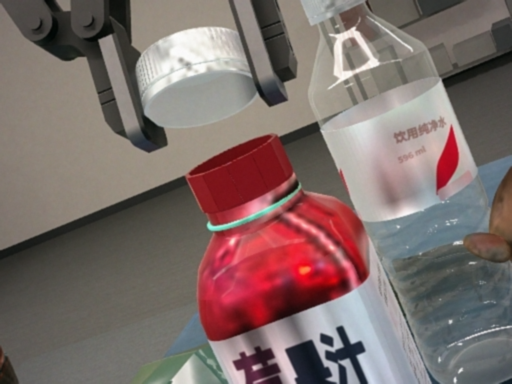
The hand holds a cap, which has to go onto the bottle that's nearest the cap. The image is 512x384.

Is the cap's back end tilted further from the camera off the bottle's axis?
yes

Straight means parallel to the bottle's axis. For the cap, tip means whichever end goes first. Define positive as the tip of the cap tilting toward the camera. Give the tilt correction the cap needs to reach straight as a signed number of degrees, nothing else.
-28.1

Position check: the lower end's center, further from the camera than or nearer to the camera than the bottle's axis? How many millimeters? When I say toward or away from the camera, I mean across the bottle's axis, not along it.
Unclear from this view: probably between 8.0 mm nearer and 3.0 mm further. I'd look again from closer, or from another side.

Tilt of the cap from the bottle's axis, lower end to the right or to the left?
left

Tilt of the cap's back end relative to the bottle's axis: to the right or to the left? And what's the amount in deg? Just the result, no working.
right, 9.1 deg

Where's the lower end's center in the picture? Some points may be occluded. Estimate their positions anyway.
[203, 100]

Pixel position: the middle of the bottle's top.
[230, 155]

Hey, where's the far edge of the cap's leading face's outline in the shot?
[209, 123]

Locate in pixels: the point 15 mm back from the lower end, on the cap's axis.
[192, 61]

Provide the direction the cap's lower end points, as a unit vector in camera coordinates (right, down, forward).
[0.26, 0.92, -0.30]

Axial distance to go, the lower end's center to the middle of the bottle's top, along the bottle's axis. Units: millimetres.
20.2 mm

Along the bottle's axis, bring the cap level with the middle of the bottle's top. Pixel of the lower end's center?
[229, 155]

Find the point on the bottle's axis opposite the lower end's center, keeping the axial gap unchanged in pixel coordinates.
[204, 100]

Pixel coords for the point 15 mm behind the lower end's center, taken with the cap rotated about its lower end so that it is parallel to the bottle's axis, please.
[184, 59]
